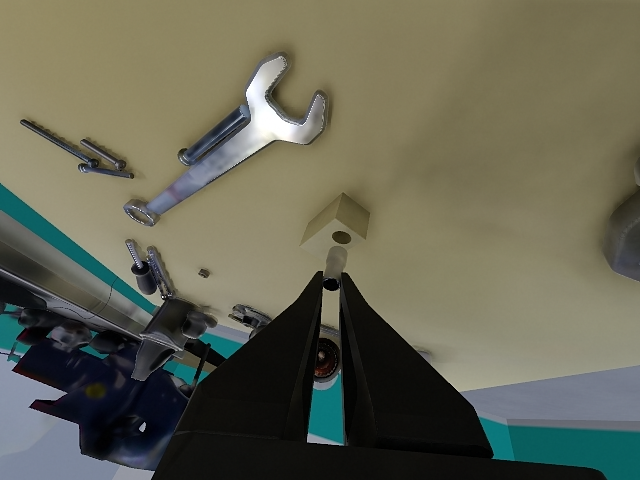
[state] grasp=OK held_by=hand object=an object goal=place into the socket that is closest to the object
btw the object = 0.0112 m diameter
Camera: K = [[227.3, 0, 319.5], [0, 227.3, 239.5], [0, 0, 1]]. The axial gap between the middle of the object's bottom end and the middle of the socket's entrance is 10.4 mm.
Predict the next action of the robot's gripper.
Tilt the object's back end 15 deg away from the camera, pivoting on its leading end. Shift the object 2 mm toward the camera. Then guide it straight in.
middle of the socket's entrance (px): (341,237)
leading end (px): (338,253)
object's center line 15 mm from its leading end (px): (334,271)
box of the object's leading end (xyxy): [328, 245, 347, 260]
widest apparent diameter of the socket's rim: 20 px
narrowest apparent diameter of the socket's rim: 13 px
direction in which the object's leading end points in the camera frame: [0.20, -0.57, 0.80]
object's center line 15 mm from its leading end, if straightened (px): (332,275)
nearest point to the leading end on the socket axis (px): (338,251)
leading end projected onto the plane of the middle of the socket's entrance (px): (341,239)
